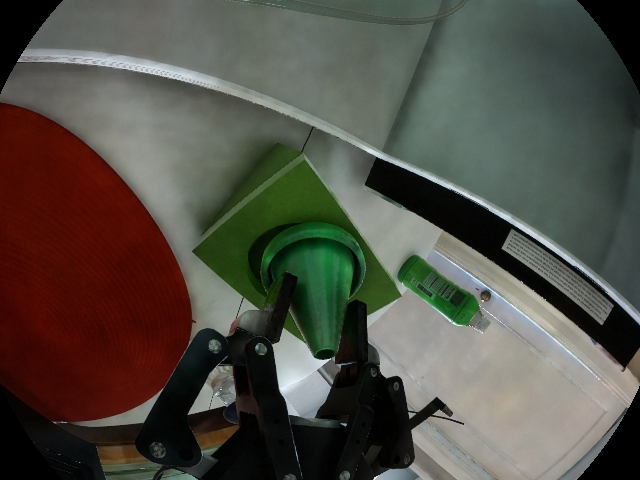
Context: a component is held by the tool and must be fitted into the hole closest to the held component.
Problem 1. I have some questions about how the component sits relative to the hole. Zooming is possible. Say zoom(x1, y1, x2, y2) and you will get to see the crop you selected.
zoom(200, 110, 470, 380)
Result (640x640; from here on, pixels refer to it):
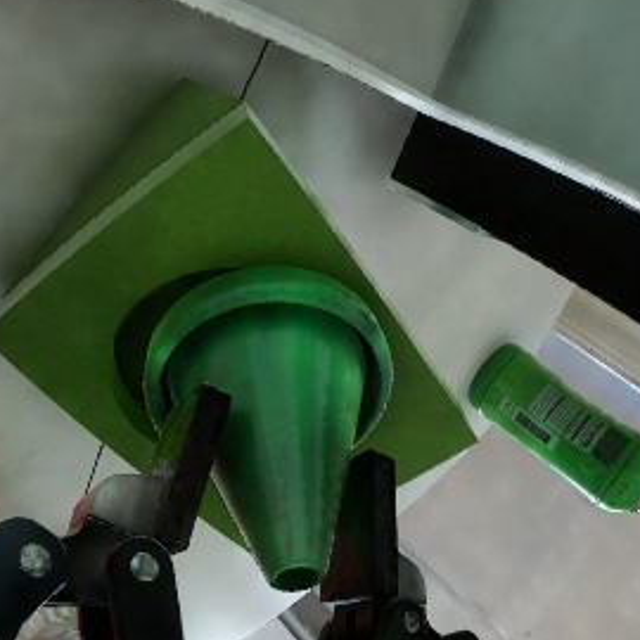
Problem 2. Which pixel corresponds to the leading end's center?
[267, 373]
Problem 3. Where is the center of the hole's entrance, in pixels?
[229, 377]
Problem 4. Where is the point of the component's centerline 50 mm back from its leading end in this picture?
[286, 507]
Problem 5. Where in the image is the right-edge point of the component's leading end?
[384, 361]
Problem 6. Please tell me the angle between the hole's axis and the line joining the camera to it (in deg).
37 degrees
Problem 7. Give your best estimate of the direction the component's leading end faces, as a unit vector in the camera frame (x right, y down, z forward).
[-0.11, -0.51, 0.85]
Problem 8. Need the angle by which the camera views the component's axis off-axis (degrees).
38 degrees
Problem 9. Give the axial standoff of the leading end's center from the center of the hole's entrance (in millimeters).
1 mm
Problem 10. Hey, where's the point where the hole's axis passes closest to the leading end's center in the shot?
[229, 378]
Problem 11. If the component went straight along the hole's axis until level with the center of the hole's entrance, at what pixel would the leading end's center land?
[267, 372]
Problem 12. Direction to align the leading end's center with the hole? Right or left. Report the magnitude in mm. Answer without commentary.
Left, 11 mm
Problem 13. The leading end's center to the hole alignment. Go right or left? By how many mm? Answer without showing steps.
Left, 11 mm
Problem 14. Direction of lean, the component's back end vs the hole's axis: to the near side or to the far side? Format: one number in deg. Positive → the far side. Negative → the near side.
1
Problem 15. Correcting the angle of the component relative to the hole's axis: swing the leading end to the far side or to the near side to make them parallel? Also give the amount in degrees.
Far side, 1 degree
